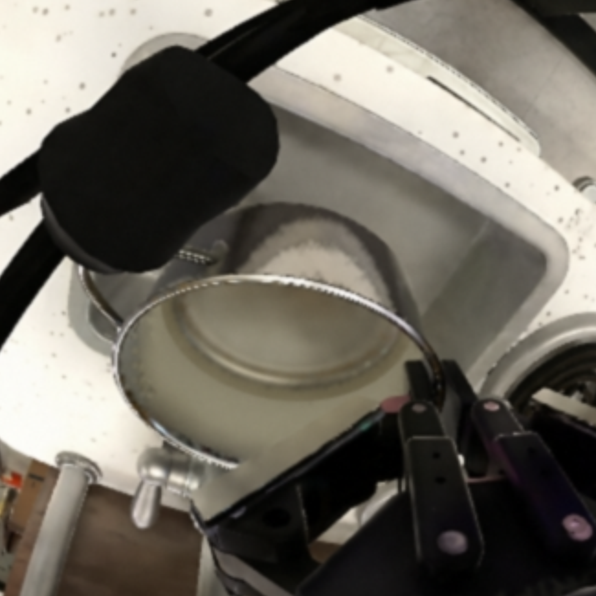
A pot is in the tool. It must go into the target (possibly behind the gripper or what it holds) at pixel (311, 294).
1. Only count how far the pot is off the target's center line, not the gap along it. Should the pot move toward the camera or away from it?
away
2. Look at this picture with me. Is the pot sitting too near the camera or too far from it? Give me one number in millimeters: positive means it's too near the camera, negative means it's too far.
+2.3 mm
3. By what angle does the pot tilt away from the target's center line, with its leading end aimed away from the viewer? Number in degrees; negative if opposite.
-9
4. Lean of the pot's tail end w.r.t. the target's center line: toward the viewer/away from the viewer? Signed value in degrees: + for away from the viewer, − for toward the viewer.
+9
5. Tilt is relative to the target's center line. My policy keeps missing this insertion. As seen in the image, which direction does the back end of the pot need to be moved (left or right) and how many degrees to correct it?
Right, 4 degrees
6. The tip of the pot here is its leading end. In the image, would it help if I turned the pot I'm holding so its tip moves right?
No
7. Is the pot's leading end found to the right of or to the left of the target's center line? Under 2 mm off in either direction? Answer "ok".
left
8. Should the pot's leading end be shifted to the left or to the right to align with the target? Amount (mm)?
right, 11.4 mm
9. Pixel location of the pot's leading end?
(288, 303)
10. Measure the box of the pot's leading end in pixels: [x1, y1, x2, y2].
[184, 208, 397, 372]
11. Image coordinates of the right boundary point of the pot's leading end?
(396, 309)
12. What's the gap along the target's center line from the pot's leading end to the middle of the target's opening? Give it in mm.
12.4 mm
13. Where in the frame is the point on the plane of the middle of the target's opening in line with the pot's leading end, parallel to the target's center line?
(289, 290)
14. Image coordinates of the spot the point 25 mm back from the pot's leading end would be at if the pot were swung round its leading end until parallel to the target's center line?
(287, 334)
